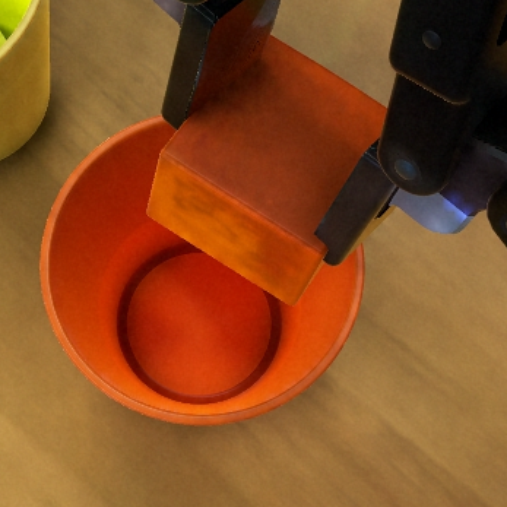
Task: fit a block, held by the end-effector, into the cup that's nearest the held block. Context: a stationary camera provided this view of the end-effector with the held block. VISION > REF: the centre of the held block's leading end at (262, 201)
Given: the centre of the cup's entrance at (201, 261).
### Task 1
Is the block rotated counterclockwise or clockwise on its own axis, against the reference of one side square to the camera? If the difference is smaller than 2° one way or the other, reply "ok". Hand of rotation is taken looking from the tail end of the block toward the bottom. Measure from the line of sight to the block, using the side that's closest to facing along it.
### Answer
clockwise
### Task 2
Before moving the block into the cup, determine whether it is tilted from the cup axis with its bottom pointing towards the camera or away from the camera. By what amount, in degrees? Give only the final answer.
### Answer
towards, 11°
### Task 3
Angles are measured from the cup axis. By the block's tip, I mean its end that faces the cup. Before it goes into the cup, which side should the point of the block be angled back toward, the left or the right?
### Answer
It should be angled back toward the right.
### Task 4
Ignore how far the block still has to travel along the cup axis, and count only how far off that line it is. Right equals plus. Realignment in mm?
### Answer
-11.7 mm
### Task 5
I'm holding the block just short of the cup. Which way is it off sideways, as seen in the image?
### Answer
Right.
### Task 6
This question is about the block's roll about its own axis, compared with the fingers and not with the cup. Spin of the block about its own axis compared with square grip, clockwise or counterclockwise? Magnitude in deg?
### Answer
counterclockwise, 10°
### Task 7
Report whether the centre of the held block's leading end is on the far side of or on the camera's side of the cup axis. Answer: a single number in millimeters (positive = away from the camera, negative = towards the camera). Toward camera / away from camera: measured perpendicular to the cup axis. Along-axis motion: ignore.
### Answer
+9.0
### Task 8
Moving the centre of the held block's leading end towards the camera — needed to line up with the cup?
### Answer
yes
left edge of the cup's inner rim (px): (51, 241)
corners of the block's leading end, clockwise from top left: (233, 99), (375, 187), (293, 312), (143, 215)
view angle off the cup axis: 14°
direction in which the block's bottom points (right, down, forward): [-0.12, 0.41, 0.91]
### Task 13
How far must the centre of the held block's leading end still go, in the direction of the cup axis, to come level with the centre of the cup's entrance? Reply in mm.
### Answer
Can't tell exactly from nearly end-on: about 8 to 33 mm. A side view would settle it.
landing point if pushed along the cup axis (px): (255, 231)
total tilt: 12°
